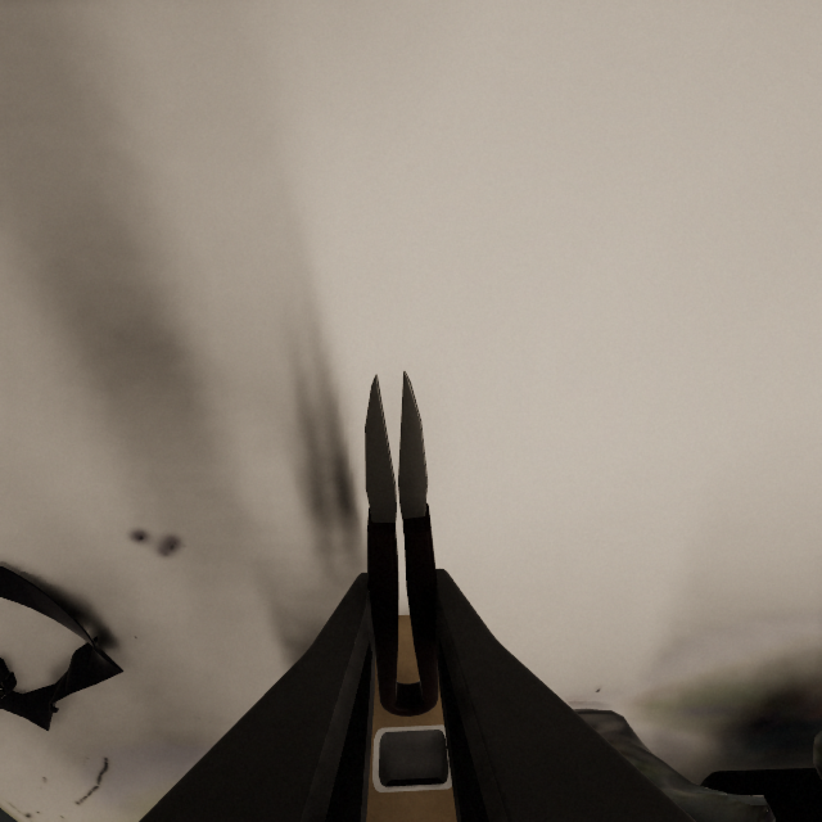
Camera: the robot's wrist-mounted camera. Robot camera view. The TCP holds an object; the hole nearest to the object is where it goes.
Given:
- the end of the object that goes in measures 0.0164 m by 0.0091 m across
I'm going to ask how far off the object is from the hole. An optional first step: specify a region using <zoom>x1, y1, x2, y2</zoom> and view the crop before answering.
<zoom>240, 502, 560, 822</zoom>
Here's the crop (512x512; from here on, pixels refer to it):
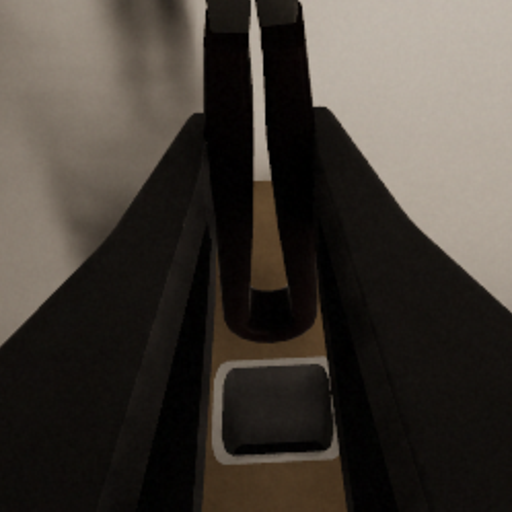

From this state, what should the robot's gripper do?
It's lined up and straight, so slide it straight in.

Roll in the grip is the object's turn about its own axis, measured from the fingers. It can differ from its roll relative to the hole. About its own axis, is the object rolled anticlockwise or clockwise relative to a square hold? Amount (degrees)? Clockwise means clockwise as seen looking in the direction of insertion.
0 deg
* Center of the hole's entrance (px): (276, 407)
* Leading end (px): (271, 322)
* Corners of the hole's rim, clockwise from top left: (223, 368), (327, 363), (335, 450), (221, 456)
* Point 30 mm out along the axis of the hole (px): (273, 327)
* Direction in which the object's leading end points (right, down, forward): [0.03, 0.87, 0.49]
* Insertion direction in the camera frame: [0.02, 0.88, 0.48]
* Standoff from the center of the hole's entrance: 27.7 mm
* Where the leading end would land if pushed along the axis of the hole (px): (274, 396)
